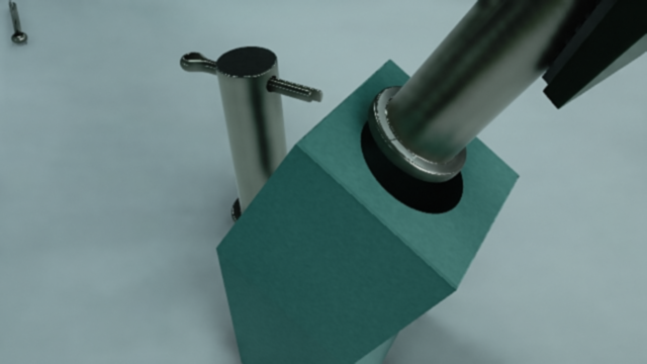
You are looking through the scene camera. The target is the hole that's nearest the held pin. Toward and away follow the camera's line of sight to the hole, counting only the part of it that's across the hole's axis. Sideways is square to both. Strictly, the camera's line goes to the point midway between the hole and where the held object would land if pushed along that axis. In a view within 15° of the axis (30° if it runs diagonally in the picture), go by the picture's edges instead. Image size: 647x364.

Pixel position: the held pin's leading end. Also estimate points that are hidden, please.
(413, 137)

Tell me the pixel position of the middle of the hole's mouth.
(413, 161)

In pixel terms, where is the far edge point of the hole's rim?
(437, 135)

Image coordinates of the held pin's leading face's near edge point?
(389, 161)

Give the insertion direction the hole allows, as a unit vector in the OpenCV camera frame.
[-0.47, 0.55, 0.69]

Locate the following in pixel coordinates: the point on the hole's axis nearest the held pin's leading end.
(417, 156)

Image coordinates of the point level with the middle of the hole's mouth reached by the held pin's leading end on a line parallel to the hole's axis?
(409, 142)

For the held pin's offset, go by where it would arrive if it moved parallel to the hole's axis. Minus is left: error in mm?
-3.8 mm

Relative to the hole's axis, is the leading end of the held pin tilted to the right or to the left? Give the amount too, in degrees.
0°

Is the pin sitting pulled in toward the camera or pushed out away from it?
Pushed out away from the camera, 4.3 mm.

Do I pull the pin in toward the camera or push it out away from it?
Pull it in toward the camera, 4.3 mm.

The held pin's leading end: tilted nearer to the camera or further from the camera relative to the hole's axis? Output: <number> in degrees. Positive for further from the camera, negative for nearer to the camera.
-1
